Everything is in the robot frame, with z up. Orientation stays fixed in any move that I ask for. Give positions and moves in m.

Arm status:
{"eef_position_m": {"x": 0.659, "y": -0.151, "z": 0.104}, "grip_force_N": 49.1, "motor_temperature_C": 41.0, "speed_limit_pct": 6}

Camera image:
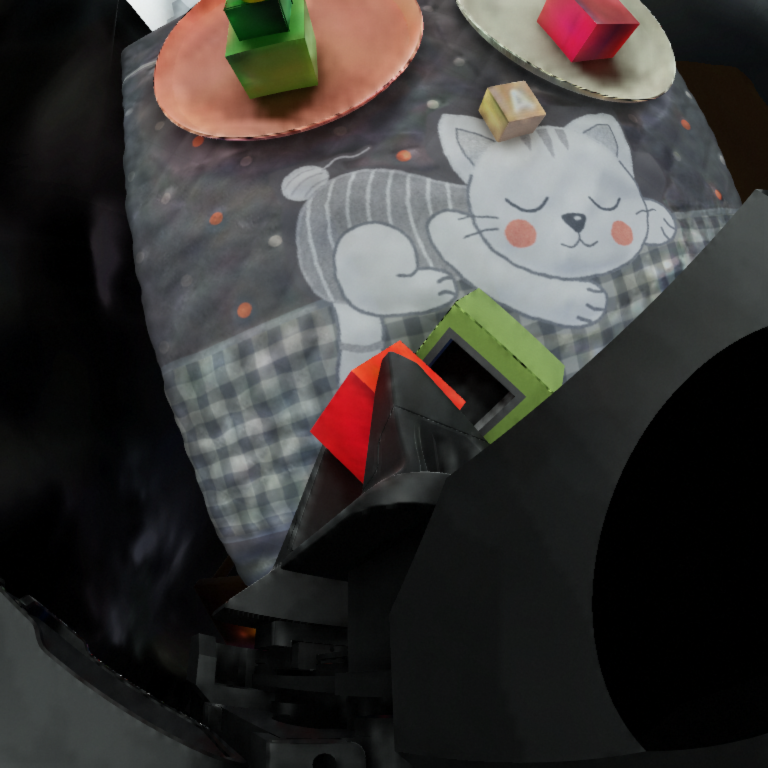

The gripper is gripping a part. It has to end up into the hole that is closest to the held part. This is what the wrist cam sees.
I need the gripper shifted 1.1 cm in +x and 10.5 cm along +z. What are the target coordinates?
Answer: {"x": 0.670, "y": -0.151, "z": 0.209}
